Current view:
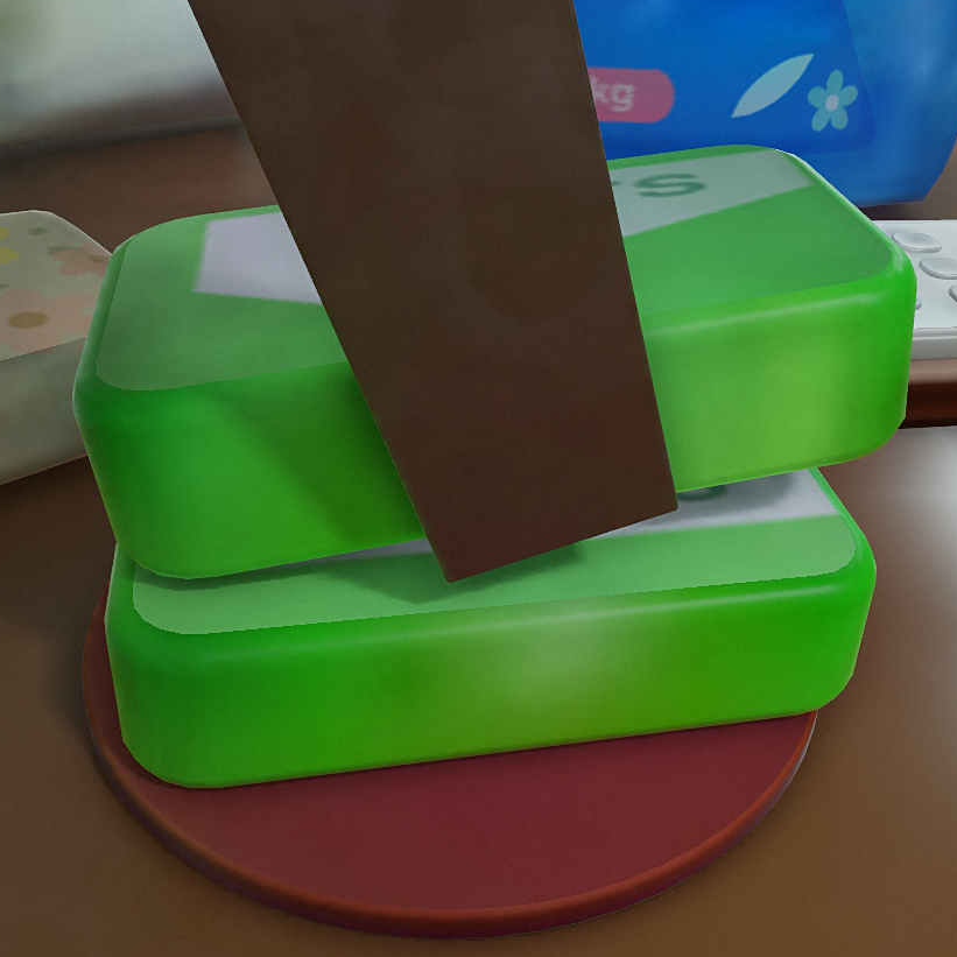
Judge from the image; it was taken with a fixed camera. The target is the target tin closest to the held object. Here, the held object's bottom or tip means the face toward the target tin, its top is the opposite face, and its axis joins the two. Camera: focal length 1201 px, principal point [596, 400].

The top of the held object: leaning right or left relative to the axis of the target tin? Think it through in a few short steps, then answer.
Bottom at [508, 409]
10 mm back along its center line: [500, 337]
If it were straight, that would be at [512, 336]
The difference has a component of 11.6 px left
At about 8.55 px/mm, that's 11.6 / 8.55 = 1.4 mm
Its top leans asin(1.4 / 10) = 8° that way, so its bottom points right
So: Left

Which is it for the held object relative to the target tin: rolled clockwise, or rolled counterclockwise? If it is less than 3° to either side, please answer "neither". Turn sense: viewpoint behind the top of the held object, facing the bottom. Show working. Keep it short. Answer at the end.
Across its bottom, its midline runs from [140, 470] to [843, 353]
Matched to the target tin, that would run from [140, 473] to [841, 351]
So it's rolled about 1° clockwise
So: neither

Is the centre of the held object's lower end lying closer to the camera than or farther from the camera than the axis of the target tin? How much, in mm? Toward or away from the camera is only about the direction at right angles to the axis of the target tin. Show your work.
Bottom at [508, 409], target tin at [493, 477]
Gap along the axis ≈ 6.5 mm
Pushed straight on, it lands at [506, 454]
Its miss has a component of 23.6 px farther from the camera
Scale that way ≈ 4.52 px/mm
Offset = 23.6 / 4.52 = 5.2 mm
So: 5.2 mm farther

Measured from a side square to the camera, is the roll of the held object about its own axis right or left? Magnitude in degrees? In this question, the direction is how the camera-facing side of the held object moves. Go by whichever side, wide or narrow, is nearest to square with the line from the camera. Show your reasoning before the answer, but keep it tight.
Across its bottom, its midline runs from [140, 470] to [843, 353]
Square to the camera, that would run from [146, 449] to [855, 371]
So it's rolled about 6° right
So: 6° right

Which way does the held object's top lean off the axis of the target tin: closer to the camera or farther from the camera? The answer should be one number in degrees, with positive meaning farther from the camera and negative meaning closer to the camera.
-1
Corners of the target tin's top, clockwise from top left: [140, 388], [748, 360], [906, 581], [96, 660]
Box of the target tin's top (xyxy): [96, 360, 906, 660]
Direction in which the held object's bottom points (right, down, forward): [0.05, 0.85, 0.52]
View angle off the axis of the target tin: 56°
